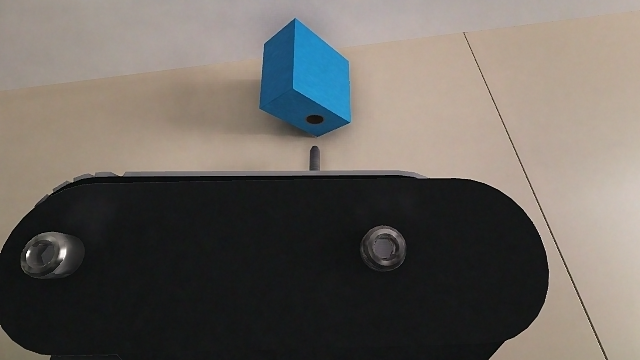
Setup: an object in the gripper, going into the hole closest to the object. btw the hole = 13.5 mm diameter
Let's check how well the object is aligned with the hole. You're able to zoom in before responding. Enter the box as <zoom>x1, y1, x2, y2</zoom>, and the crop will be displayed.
<zoom>240, 90, 340, 190</zoom>
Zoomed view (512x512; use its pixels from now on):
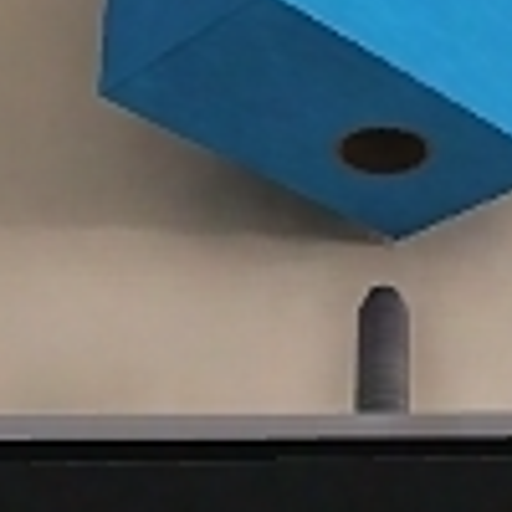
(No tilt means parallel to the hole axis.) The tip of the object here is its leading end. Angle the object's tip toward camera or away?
toward
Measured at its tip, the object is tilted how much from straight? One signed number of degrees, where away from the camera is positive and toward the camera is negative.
+13°
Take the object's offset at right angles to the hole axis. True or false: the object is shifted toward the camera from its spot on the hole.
False
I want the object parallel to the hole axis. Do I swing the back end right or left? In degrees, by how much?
0°
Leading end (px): [383, 294]
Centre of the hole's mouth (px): [383, 151]
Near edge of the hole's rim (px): [383, 128]
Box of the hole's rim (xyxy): [339, 128, 426, 173]
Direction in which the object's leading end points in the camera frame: [0.00, -0.84, 0.54]
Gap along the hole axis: 22.9 mm
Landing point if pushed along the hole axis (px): [384, 160]
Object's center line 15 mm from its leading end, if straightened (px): [383, 386]
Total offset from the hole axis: 2.9 mm
